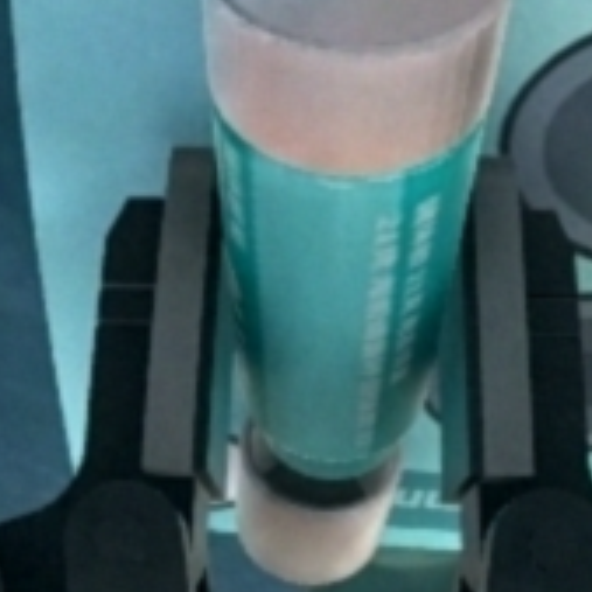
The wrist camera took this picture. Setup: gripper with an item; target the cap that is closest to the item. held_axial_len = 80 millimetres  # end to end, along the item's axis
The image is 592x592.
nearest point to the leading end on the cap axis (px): [331, 399]
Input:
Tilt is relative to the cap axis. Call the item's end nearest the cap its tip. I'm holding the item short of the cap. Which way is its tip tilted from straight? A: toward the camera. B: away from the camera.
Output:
B
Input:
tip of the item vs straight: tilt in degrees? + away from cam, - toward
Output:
+8°
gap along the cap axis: 12.0 mm
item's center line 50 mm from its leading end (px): [344, 185]
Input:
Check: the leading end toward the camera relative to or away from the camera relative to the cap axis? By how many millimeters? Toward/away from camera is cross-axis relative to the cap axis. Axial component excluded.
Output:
toward, 2.4 mm
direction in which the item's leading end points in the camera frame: [-0.08, 0.51, 0.86]
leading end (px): [332, 413]
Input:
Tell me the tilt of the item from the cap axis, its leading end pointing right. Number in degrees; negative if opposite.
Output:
4
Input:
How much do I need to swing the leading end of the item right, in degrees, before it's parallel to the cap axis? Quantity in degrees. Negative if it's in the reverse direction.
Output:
-4
